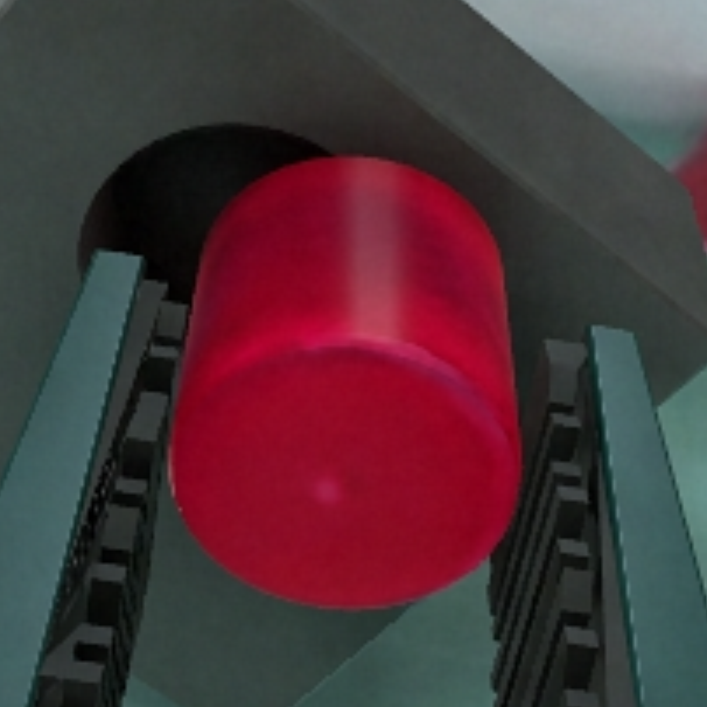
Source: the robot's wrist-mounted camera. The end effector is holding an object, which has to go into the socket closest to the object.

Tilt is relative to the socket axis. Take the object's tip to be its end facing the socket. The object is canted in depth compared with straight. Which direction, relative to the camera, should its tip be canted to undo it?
Away from the camera

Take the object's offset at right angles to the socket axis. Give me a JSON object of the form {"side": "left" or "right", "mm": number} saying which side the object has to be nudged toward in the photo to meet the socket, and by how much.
{"side": "left", "mm": 11}

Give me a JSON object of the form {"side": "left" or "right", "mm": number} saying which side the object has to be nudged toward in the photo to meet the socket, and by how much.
{"side": "left", "mm": 11}

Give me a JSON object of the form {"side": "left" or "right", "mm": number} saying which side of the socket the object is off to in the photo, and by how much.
{"side": "right", "mm": 11}
